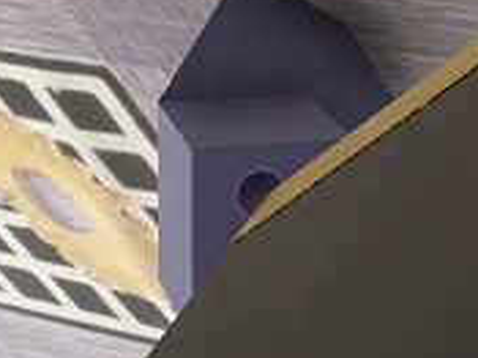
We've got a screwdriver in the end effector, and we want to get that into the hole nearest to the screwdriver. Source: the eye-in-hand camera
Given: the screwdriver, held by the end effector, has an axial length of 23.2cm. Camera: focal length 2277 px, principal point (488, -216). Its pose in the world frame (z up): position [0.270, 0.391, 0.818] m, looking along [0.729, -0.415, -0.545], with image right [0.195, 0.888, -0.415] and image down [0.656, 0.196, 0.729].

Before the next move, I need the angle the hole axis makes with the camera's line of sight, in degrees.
18 degrees

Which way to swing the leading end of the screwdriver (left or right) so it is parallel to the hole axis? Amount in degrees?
Can't tell exactly from this view: probably between 11 degrees left and 38 degrees right. A closer look or another angle would help.

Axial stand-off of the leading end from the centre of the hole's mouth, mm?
16.7 mm

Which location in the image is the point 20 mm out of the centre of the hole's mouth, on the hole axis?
(287, 228)

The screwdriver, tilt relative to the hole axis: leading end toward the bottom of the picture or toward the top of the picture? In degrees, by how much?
Hard to tell from this view: probably between 27 degrees up and 22 degrees down. A closer look or another angle would help.

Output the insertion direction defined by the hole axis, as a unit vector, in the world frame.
[0.59, -0.66, -0.46]

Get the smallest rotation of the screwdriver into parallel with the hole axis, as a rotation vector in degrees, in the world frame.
[6, 9, -4]

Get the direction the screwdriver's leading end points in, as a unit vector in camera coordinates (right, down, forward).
[-0.33, 0.13, 0.94]

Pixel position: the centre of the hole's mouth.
(261, 194)

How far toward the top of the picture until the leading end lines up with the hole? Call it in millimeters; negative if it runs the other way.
-3.9

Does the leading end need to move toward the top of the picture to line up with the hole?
No

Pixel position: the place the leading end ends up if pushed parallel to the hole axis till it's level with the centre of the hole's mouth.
(254, 170)

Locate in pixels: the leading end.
(275, 197)
